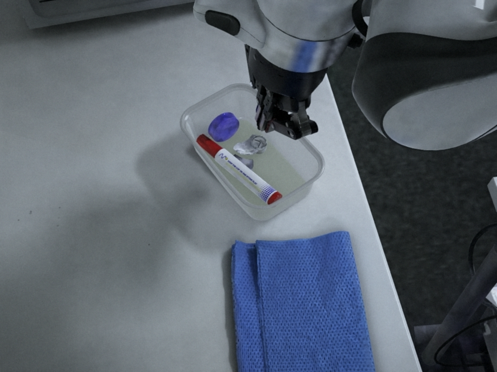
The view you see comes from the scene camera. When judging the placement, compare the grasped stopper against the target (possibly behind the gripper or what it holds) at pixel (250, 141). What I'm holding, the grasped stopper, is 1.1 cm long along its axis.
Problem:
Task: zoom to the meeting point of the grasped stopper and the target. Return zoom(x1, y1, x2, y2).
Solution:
zoom(120, 20, 390, 290)
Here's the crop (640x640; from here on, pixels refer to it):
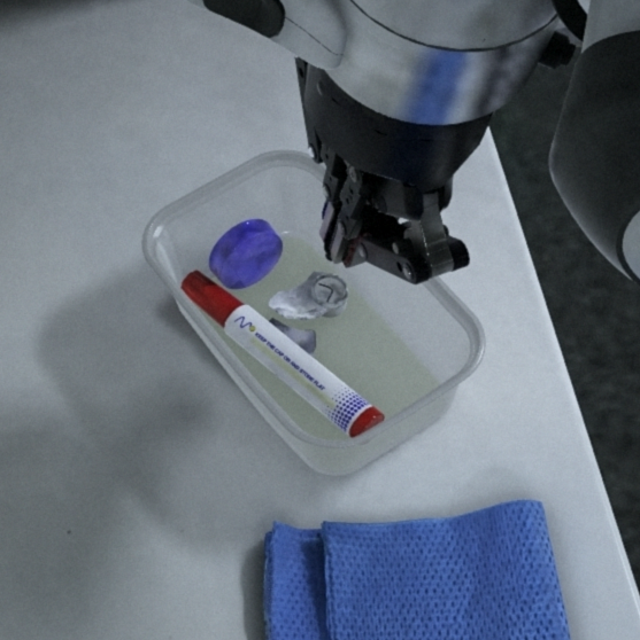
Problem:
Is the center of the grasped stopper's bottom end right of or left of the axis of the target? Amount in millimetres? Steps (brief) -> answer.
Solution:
Leading end at [331, 256], target at [308, 287]
Gap along the axis ≈ 23.5 mm
Pushed straight in, it lands at [332, 286]
Its miss has a component of 23.4 px right
Scale that way ≈ 2.04 px/mm
Offset = 23.4 / 2.04 = 11.5 mm
Final answer: right, 11.5 mm
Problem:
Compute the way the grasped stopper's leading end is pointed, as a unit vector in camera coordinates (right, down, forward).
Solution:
[-0.18, 0.42, 0.89]
